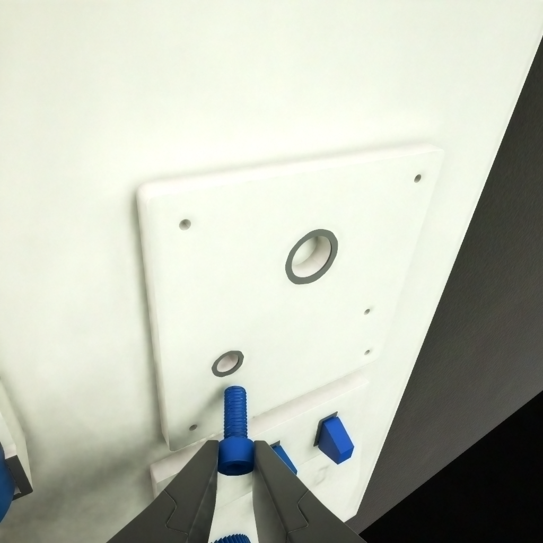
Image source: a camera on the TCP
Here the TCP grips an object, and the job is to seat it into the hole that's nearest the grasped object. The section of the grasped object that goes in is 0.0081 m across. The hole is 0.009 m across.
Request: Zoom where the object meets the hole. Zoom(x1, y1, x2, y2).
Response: zoom(150, 330, 330, 510)
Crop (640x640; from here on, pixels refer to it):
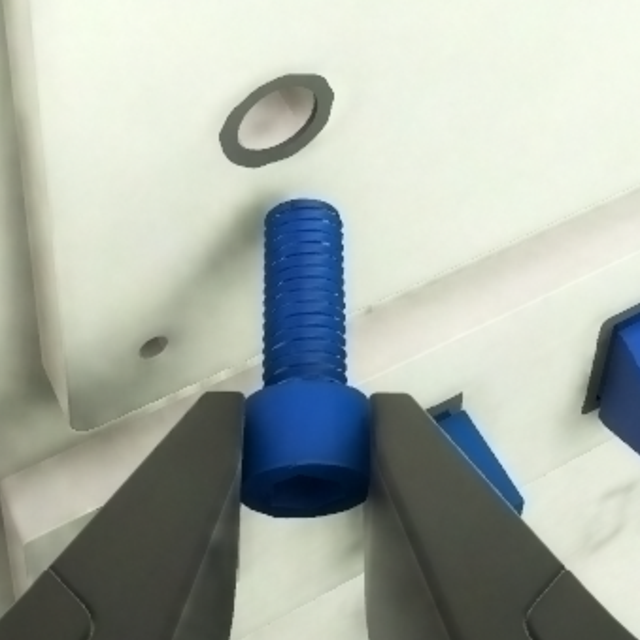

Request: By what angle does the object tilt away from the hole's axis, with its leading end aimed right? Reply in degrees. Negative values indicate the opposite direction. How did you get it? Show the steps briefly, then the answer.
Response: Leading end at [303, 219]
20 mm back along its center line: [305, 407]
If it were straight, that would be at [398, 368]
The difference has a component of 100.3 px left
At about 10.83 px/mm, that's 100.3 / 10.83 = 9.3 mm
Its rear end leans asin(9.3 / 20) = 28° that way, so its leading end points right
=> +28

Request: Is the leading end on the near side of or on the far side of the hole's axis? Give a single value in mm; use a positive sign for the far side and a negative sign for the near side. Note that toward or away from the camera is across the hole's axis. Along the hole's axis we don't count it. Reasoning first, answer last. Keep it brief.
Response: Leading end at [303, 219], hole at [278, 120]
Gap along the axis ≈ 5.4 mm
Pushed straight in, it lands at [280, 183]
Its miss has a component of 53.1 px to the far side
Scale that way ≈ 5.65 px/mm
Offset = 53.1 / 5.65 = 9.4 mm
=> +9.4

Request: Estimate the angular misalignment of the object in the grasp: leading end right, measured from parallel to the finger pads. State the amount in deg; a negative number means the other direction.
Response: -2

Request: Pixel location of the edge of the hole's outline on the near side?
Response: [263, 97]

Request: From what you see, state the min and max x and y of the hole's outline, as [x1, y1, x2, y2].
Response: [238, 86, 317, 154]

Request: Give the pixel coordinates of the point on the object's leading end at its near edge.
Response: [290, 199]

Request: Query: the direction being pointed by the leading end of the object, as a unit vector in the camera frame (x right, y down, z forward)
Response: [-0.07, -0.70, 0.71]
